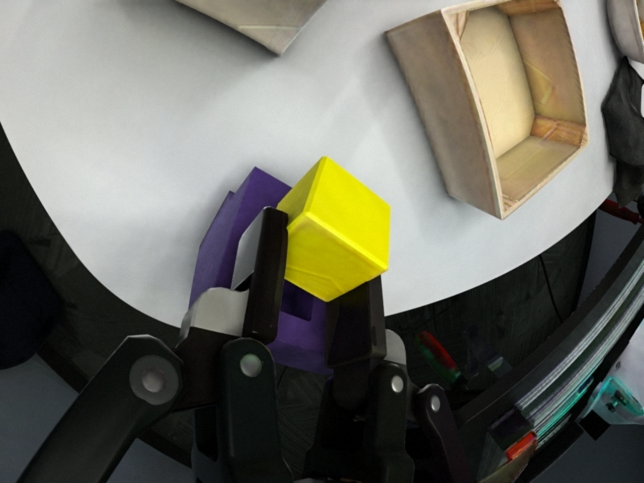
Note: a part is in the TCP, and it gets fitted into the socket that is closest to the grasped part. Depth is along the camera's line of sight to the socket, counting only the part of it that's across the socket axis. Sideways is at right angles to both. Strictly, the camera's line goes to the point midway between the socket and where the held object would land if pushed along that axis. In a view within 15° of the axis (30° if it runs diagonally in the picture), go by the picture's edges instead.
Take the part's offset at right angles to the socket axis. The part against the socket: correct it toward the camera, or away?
toward the camera

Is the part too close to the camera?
No.

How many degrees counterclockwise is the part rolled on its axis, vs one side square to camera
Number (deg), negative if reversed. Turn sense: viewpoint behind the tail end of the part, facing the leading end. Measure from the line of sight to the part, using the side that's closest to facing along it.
27

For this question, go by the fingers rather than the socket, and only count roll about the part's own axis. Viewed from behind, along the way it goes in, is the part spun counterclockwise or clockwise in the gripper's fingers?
clockwise

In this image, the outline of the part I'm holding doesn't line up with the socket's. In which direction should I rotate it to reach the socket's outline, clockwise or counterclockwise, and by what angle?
Counterclockwise, 7°.
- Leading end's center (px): (301,252)
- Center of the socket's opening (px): (281,274)
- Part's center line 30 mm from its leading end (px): (357,208)
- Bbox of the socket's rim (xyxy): [235, 227, 317, 322]
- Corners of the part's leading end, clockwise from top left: (277,204), (338,245), (327,304), (252,261)
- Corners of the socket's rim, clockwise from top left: (253,227), (317,259), (310,322), (235,293)
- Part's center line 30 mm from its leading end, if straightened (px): (358,209)
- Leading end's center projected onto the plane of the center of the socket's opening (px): (281,267)
